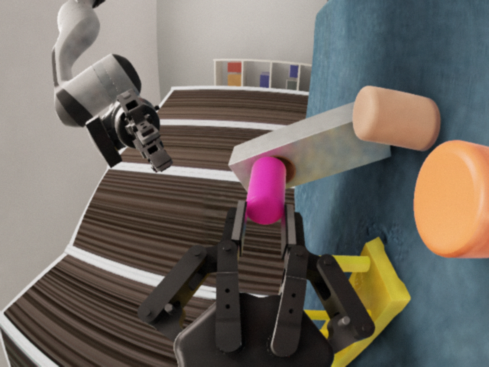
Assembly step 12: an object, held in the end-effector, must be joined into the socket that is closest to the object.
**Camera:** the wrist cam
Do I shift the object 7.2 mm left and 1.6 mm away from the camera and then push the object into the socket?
Not yet. That move goes the wrong way. Tilt the object's back end 4 degrees away from the camera, pivoting on its leading end. Shift the object 7.2 mm right and 1.6 mm away from the camera. Then push it straight in.
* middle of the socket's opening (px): [276, 171]
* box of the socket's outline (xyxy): [259, 156, 294, 184]
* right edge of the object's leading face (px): [285, 172]
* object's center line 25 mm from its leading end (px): [267, 187]
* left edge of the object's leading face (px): [251, 169]
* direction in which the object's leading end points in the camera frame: [0.13, -0.61, 0.78]
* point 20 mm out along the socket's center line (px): [275, 185]
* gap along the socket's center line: 2.3 mm
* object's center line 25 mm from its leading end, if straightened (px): [267, 189]
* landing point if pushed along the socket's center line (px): [269, 169]
